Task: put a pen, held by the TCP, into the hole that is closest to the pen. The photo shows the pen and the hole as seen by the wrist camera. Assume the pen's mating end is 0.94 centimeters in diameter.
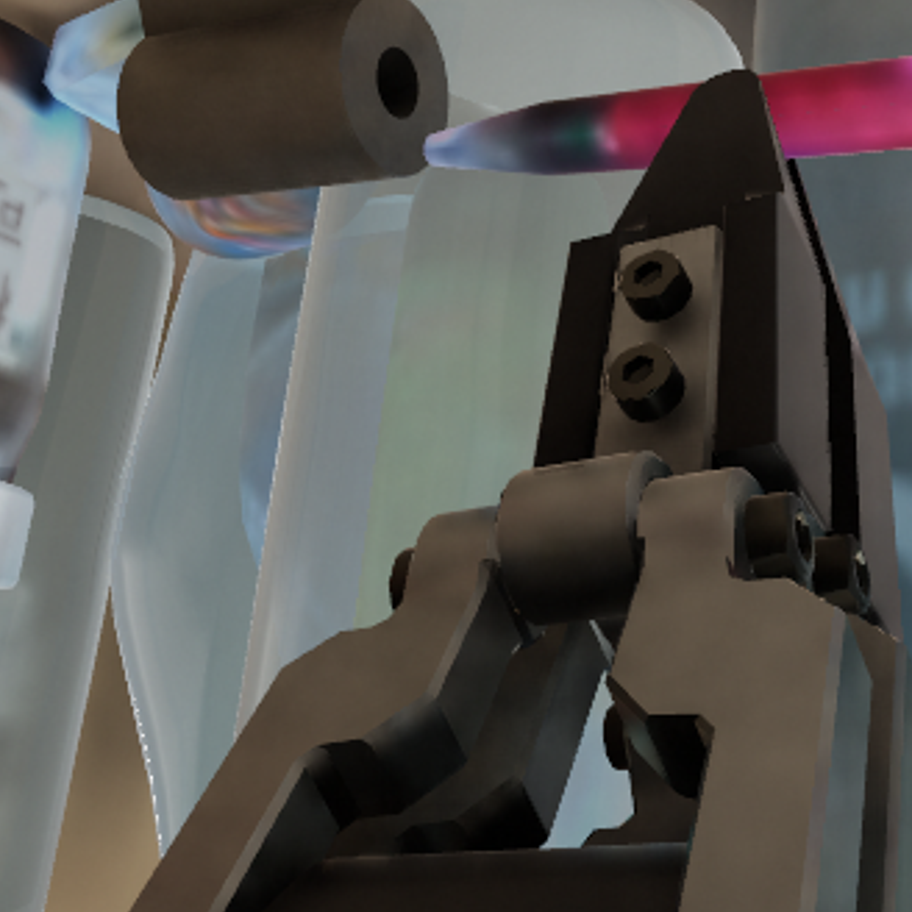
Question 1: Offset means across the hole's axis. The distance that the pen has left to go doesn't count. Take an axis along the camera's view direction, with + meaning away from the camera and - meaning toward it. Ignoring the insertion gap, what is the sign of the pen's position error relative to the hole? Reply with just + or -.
-

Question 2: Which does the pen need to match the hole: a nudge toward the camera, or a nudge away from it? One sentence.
It needs a nudge away from the camera.

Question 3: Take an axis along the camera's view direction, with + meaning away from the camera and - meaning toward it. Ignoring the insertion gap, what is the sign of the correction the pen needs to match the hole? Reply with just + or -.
+

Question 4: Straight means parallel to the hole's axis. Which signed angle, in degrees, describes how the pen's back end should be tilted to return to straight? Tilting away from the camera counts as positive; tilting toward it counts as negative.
+5°

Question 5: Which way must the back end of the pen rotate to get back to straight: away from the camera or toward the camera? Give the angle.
Away from the camera, 5°

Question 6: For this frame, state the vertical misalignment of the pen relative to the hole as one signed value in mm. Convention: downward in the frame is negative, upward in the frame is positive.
-9.7 mm
